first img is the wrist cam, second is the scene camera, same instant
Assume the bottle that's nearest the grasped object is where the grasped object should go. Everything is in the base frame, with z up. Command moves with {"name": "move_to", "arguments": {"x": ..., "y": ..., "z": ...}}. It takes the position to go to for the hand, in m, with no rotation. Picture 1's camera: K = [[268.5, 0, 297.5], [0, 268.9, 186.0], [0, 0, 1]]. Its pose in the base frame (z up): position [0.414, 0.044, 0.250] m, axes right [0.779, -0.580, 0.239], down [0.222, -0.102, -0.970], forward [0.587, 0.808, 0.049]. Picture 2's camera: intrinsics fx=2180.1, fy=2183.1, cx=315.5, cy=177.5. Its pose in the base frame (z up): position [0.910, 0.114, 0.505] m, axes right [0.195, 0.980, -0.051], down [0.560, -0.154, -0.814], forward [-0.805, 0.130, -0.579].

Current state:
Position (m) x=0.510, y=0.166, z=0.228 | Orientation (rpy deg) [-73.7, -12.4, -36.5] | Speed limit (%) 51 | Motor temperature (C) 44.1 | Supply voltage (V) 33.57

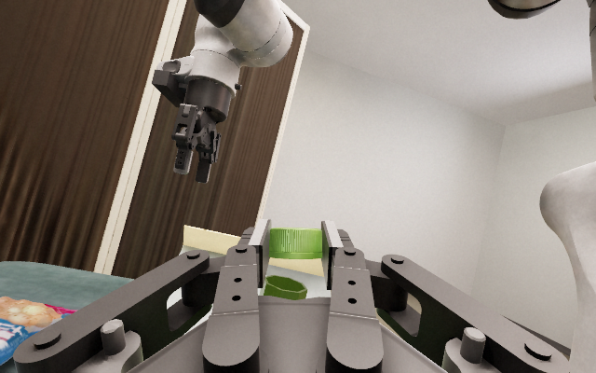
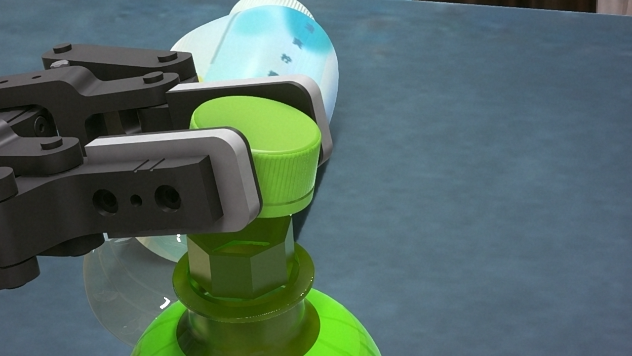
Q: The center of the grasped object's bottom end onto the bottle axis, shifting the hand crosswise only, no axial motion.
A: {"name": "move_to", "arguments": {"x": 0.506, "y": 0.164, "z": 0.228}}
